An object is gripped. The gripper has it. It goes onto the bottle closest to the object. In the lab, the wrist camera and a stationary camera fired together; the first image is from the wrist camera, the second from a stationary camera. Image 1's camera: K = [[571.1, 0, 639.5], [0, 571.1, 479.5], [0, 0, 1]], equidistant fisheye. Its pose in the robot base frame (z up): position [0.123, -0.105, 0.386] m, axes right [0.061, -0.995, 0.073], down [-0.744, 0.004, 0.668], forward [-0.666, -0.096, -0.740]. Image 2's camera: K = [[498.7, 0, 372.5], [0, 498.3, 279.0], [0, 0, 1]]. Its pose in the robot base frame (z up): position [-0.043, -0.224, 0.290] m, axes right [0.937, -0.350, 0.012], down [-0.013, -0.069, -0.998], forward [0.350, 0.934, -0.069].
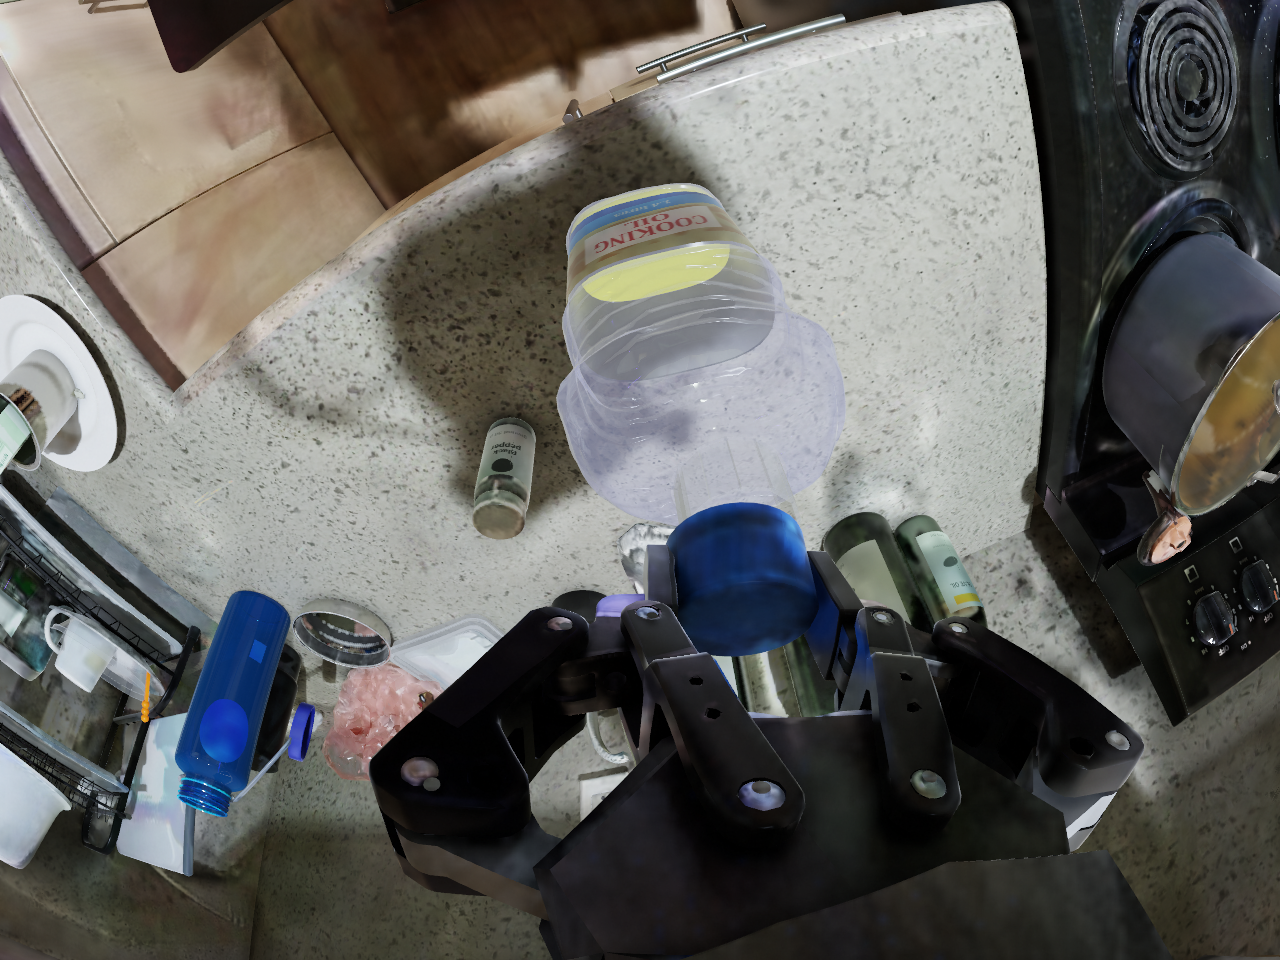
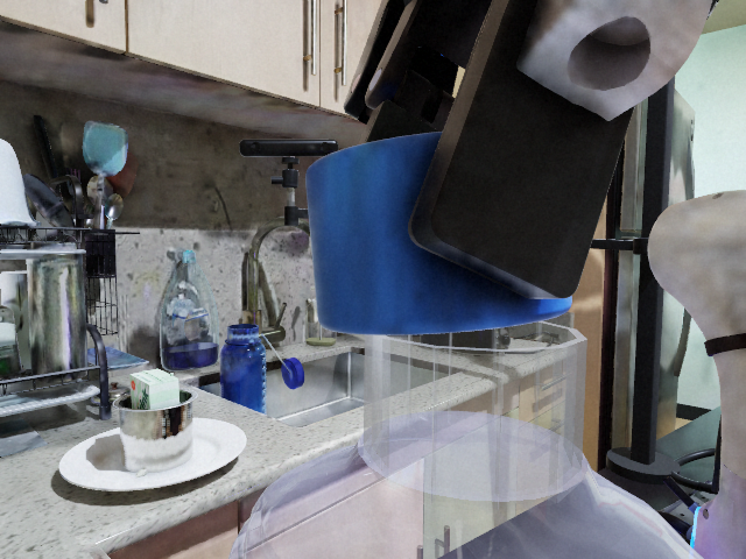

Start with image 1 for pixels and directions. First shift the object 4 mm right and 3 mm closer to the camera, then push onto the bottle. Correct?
Not yet. Swing the object's rear end 5 degrees right and 3 degrees closer to the camera, pivoting on its leading end. Then make that move, and push it straight on.
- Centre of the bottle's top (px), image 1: (742, 531)
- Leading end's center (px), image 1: (733, 546)
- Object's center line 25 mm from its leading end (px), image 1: (743, 619)
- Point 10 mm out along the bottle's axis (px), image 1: (749, 557)
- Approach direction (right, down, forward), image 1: [-0.07, -0.67, 0.74]
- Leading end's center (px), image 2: (441, 317)
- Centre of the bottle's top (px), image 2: (470, 328)
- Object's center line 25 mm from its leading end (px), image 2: (429, 170)
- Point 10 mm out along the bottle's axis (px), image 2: (472, 270)
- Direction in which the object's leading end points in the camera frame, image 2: [0.09, 1.00, 0.04]
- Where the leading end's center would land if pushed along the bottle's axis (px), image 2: (441, 328)
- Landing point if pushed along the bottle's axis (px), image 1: (732, 541)
